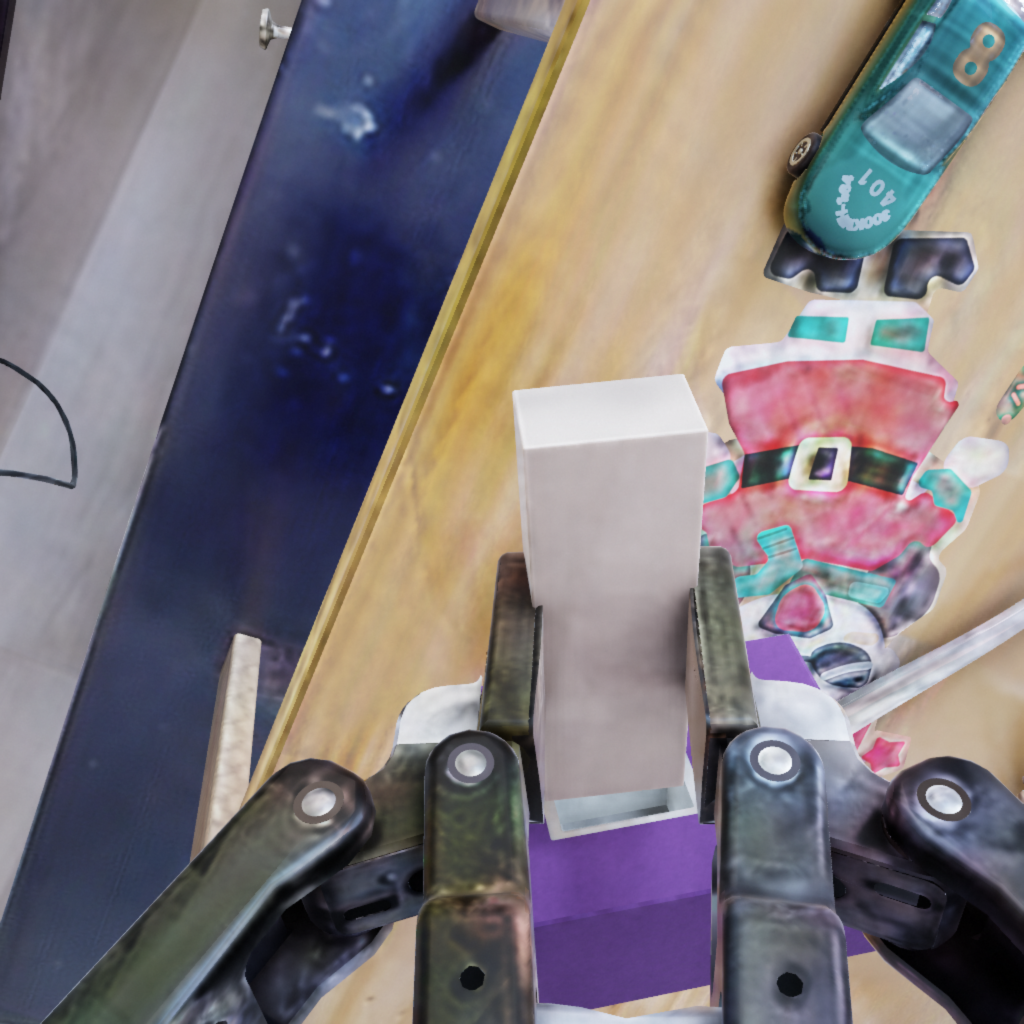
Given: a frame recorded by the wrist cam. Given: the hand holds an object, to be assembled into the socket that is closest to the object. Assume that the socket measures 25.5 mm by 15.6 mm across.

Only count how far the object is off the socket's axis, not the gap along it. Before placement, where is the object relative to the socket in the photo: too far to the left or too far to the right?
It's too far to the left.
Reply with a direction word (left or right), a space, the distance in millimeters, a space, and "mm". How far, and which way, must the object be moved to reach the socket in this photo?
right 1.9 mm
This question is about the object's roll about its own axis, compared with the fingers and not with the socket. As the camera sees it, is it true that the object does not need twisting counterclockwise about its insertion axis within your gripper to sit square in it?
Yes
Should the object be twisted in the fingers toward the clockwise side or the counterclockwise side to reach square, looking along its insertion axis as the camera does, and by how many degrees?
the clockwise side, 8 degrees
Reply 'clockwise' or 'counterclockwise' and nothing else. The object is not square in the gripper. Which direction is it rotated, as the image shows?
counterclockwise
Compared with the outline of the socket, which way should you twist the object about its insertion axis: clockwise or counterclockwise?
Twist it counterclockwise.
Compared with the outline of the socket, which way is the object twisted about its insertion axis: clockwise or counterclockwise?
It's twisted clockwise.
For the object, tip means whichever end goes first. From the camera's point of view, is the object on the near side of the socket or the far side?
The near side.
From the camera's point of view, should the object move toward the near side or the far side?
Toward the far side.
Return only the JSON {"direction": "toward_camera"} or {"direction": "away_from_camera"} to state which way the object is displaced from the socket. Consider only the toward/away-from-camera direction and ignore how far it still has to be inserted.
{"direction": "toward_camera"}
